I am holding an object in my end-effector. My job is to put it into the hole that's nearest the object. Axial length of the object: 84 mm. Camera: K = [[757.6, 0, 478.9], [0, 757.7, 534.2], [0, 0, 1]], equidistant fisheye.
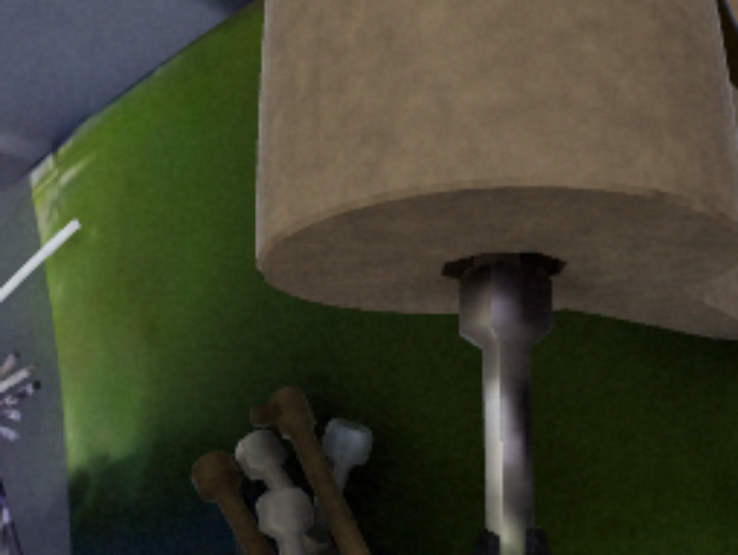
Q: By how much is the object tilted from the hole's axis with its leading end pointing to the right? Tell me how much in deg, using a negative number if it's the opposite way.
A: 1
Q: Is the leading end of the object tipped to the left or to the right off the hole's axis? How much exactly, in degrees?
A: right, 1°
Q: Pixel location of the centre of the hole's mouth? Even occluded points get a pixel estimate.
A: (503, 268)
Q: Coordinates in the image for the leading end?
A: (503, 272)
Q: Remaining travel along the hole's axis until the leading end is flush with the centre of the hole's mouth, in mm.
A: 0.4 mm
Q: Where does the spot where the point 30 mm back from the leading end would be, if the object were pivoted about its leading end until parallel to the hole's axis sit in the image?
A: (514, 531)
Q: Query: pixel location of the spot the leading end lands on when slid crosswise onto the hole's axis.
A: (503, 271)
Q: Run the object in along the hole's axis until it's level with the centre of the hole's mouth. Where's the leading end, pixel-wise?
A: (503, 269)
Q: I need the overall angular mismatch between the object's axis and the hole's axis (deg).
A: 1°
